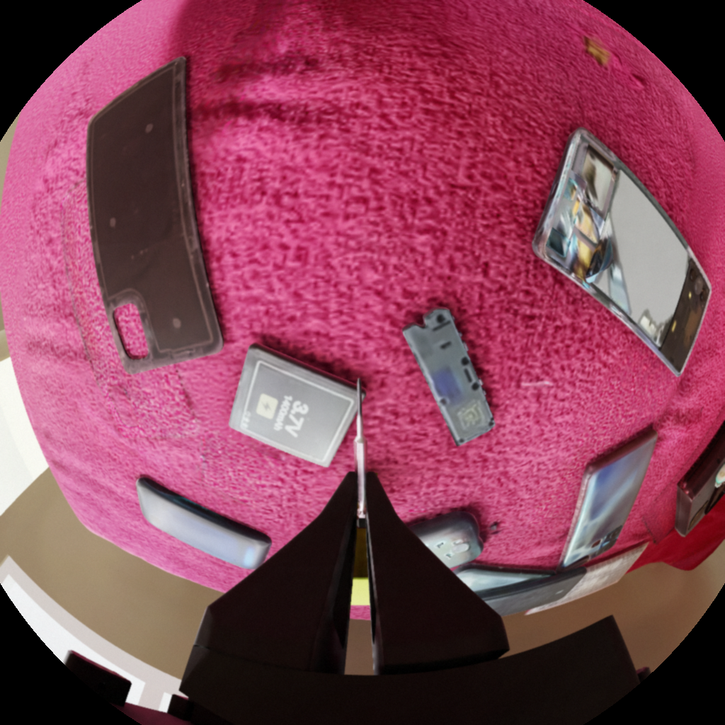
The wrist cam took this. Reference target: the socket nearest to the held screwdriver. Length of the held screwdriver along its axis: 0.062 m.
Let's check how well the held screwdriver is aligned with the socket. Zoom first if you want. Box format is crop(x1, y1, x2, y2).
crop(310, 450, 410, 550)
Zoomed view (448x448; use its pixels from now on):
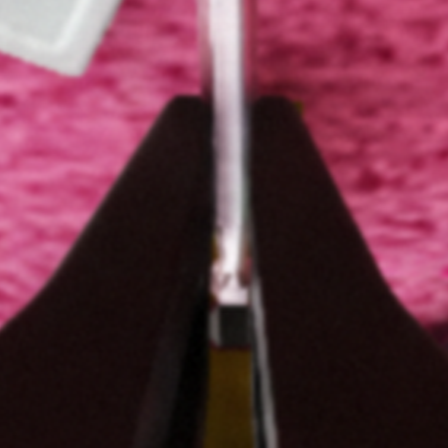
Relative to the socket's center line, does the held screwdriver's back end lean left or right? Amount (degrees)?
0 deg
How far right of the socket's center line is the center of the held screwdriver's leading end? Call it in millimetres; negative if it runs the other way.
0.3
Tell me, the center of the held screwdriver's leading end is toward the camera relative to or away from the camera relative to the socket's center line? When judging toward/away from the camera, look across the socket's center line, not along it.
Toward
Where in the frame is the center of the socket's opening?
(232, 325)
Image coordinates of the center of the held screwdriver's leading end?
(234, 291)
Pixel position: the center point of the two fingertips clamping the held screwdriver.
(231, 147)
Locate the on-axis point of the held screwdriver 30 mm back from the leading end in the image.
(226, 51)
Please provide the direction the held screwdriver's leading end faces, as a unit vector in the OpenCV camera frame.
[0.02, 0.93, 0.36]
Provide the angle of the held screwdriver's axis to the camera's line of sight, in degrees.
39 deg
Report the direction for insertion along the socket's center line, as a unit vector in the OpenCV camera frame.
[0.02, 0.93, 0.36]
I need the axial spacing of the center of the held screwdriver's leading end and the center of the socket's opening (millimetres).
8.6 mm
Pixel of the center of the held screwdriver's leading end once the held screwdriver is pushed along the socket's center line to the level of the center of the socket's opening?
(236, 345)
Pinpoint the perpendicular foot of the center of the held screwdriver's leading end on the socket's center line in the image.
(230, 271)
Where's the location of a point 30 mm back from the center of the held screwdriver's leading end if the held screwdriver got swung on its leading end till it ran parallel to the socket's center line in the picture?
(225, 50)
